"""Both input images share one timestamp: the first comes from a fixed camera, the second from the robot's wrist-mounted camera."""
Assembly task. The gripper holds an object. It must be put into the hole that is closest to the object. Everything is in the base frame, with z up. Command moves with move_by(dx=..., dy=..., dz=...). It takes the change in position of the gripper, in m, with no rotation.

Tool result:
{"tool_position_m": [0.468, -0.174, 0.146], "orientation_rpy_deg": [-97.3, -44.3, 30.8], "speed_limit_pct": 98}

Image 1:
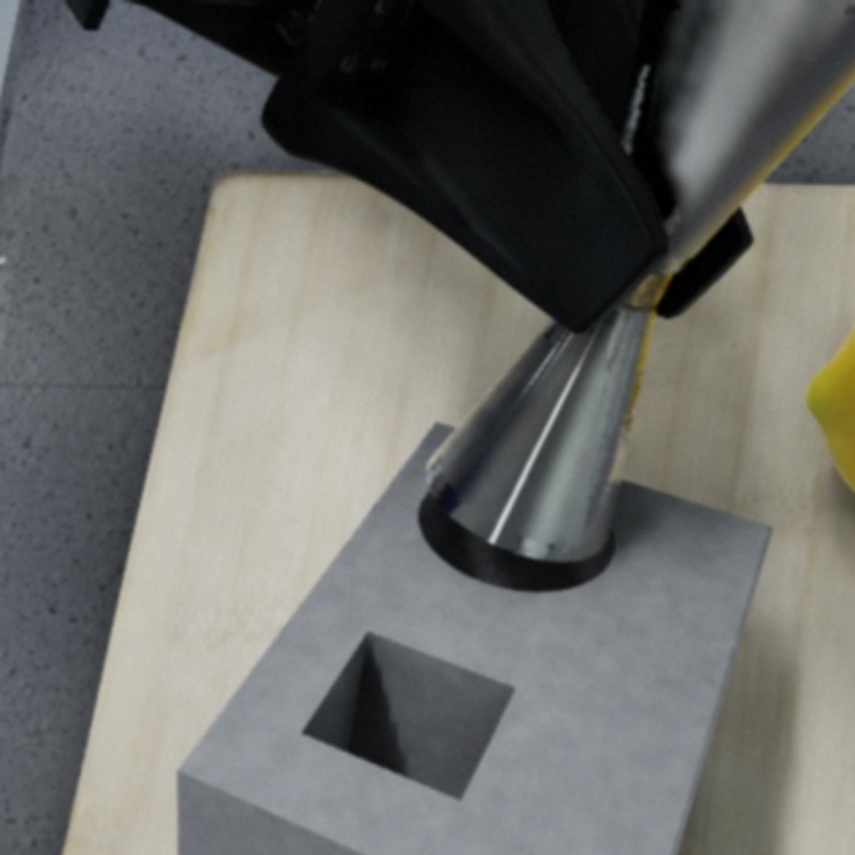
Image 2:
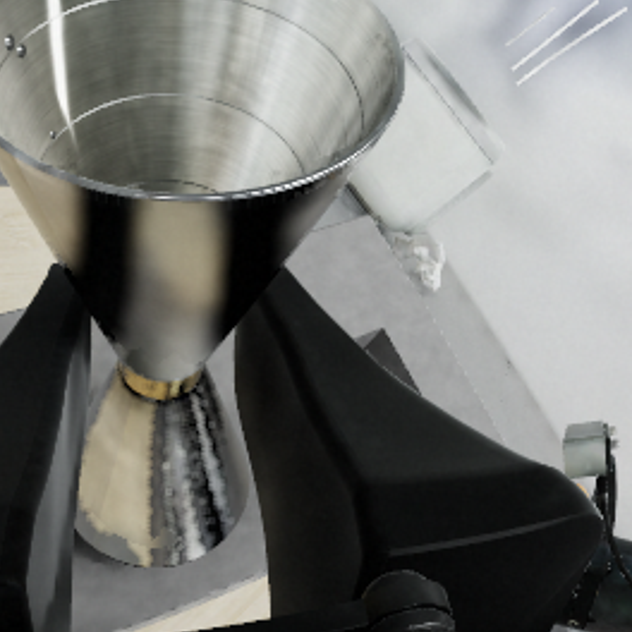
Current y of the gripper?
-0.174
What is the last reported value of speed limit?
98%
